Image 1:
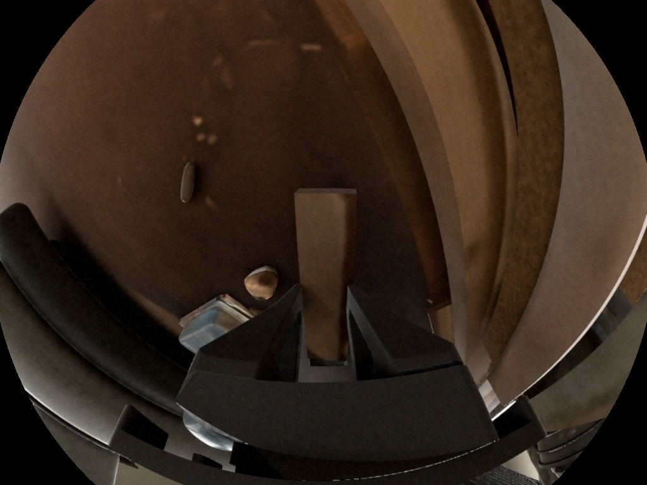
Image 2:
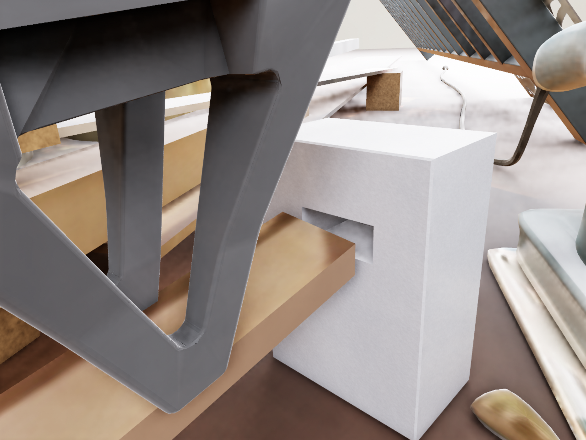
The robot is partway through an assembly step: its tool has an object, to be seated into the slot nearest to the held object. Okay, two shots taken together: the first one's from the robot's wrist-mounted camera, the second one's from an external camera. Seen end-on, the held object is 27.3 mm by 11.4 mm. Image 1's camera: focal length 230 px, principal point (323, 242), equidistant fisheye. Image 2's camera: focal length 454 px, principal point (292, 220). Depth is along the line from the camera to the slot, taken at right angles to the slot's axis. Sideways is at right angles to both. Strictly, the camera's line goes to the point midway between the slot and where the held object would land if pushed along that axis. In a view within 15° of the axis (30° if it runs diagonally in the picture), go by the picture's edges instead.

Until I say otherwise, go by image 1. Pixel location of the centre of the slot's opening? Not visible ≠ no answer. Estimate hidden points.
(328, 358)
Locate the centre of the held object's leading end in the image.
(327, 353)
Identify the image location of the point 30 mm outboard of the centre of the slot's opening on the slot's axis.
(329, 338)
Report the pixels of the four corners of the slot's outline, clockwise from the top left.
(308, 352), (346, 350), (347, 365), (308, 366)
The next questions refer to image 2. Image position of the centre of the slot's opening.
(335, 234)
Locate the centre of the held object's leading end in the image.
(317, 242)
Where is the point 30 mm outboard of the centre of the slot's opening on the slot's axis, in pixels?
(265, 268)
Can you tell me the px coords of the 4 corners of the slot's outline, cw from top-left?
(301, 206), (373, 226), (372, 264), (303, 241)
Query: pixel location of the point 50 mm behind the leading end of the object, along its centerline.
(182, 344)
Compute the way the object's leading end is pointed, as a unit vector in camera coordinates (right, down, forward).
[0.66, -0.45, 0.60]
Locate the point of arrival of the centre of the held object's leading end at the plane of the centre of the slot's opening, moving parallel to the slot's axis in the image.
(336, 233)
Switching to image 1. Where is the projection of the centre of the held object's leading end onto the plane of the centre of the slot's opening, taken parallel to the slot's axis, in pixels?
(327, 359)
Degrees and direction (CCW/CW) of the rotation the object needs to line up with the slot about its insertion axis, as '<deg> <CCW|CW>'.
8 CCW
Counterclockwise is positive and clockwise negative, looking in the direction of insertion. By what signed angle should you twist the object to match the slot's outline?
+8°
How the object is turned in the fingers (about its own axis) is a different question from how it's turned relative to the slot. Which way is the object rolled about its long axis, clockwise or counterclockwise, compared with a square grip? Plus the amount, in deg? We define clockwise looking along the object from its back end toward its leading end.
Clockwise, 7°
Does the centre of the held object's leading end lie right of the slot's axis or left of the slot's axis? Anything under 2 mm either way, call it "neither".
neither
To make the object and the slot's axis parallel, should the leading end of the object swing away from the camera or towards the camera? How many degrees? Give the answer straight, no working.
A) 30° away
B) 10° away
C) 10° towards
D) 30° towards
B
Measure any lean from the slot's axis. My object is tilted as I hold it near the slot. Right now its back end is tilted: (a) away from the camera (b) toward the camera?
a
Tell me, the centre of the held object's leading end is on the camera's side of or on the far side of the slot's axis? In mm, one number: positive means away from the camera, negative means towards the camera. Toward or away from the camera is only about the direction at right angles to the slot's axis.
-1
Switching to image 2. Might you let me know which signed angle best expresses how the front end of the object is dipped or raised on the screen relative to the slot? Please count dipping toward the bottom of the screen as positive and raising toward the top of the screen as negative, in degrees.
-9°
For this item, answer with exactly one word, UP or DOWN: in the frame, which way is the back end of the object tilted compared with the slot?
DOWN
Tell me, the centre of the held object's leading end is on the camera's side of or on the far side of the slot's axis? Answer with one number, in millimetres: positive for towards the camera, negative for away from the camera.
1
